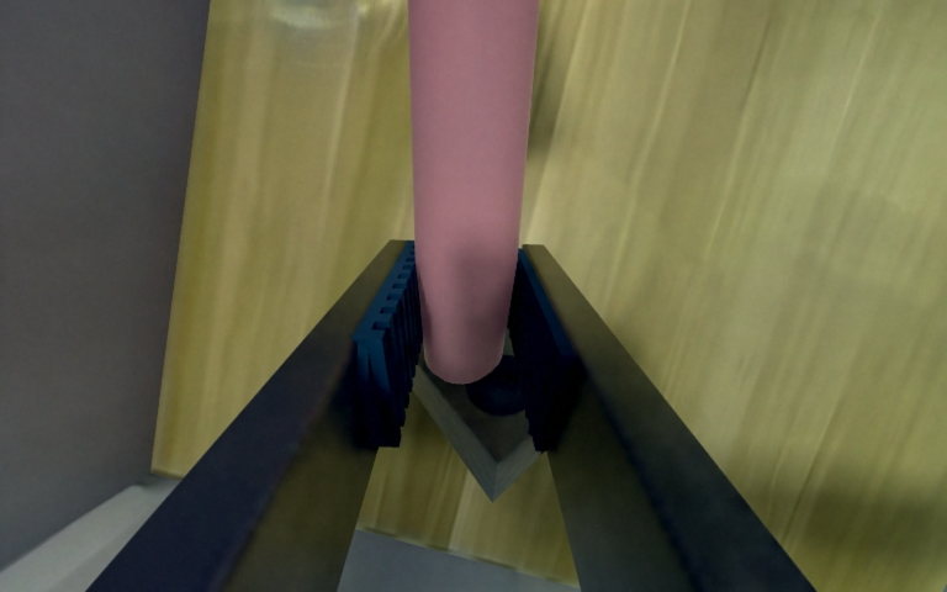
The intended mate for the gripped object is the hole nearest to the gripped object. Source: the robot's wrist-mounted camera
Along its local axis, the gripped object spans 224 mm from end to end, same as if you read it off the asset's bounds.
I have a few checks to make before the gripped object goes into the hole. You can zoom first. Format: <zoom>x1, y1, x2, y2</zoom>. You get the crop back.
<zoom>80, 22, 650, 592</zoom>
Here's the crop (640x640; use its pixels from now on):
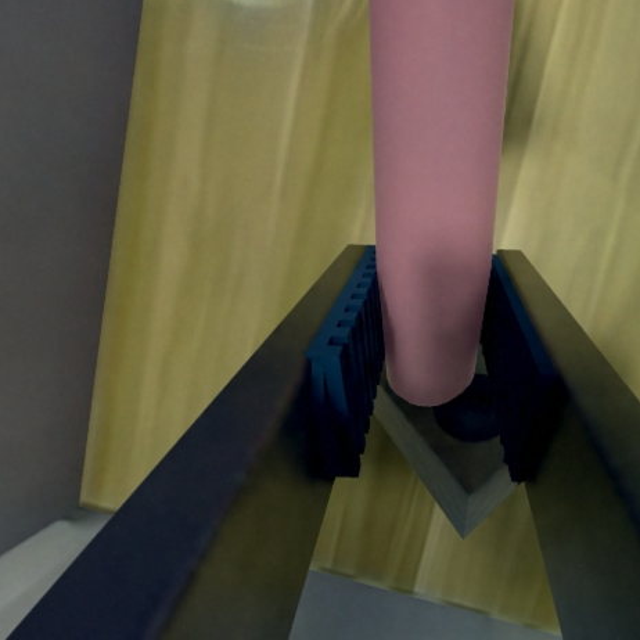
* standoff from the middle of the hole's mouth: 12.7 mm
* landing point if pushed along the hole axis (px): (431,407)
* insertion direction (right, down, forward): [-0.01, 0.81, 0.58]
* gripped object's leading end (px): (431,378)
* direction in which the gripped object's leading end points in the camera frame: [-0.03, 0.81, 0.58]
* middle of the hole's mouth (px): (474,403)
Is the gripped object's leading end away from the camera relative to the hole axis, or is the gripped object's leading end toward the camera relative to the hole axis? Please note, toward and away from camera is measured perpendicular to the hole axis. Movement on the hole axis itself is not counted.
toward
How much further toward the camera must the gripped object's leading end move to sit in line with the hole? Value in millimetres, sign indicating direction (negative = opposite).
-2.4
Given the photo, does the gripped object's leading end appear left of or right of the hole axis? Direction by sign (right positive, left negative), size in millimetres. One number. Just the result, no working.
-12.7
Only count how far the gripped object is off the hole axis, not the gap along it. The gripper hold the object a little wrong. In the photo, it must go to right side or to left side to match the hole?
Right side
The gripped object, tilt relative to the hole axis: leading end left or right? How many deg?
left, 1.0°
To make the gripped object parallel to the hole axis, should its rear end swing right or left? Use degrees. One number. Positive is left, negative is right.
1.0
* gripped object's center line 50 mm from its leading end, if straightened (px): (429,188)
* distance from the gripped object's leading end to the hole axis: 12.9 mm
